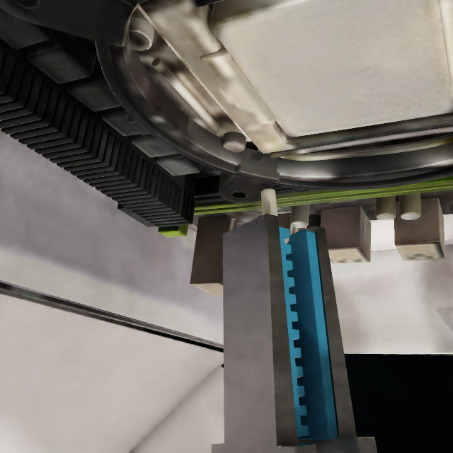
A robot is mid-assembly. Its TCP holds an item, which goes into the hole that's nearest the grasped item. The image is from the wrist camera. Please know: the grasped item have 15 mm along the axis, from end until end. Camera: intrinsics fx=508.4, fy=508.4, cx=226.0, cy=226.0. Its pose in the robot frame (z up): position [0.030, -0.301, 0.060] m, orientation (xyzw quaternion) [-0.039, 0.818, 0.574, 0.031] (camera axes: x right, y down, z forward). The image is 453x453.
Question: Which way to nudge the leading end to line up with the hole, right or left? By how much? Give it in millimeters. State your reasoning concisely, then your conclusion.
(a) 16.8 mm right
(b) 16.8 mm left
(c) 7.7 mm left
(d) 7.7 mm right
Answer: Leading end at [267, 190], hole at [239, 195]
Gap along the axis ≈ 1.9 mm
Pushed straight in, it lands at [268, 184]
Its miss has a component of 27.8 px right
Scale that way ≈ 3.63 px/mm
Offset = 27.8 / 3.63 = 7.7 mm
Answer: c
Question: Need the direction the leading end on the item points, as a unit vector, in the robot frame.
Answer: [0.15, 0.01, -0.99]
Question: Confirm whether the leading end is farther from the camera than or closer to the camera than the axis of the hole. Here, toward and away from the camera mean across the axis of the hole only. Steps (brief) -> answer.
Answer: Leading end at [267, 190], hole at [239, 195]
Gap along the axis ≈ 1.9 mm
Pushed straight in, it lands at [268, 184]
Its miss has a component of 14.0 px closer to the camera
Scale that way ≈ 1.49 px/mm
Offset = 14.0 / 1.49 = 9.4 mm
Answer: Closer
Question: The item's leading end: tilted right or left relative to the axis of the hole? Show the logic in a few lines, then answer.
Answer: Leading end at [267, 190]
10 mm back along its center line: [271, 225]
If it were straight, that would be at [265, 225]
The difference has a component of 6.0 px right
At about 3.87 px/mm, that's 6.0 / 3.87 = 1.6 mm
Its rear end leans asin(1.6 / 10) = 9° that way, so its leading end points left
Answer: Left
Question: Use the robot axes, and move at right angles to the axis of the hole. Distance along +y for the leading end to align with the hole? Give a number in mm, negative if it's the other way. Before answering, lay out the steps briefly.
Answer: Move right ≈ -7.7 mm, along [-1.00, -0.04, 0.00]
Move farther from the camera ≈ 9.4 mm, along [-0.04, 1.00, 0.00]
y: -7.7 × -0.04 + 9.4 × 1.0 = 9.7 mm
Answer: 9.7
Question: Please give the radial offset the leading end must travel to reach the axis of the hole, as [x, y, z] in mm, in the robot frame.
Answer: [7.3, 9.7, 0.0]
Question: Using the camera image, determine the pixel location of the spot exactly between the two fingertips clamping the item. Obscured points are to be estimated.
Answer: [274, 234]
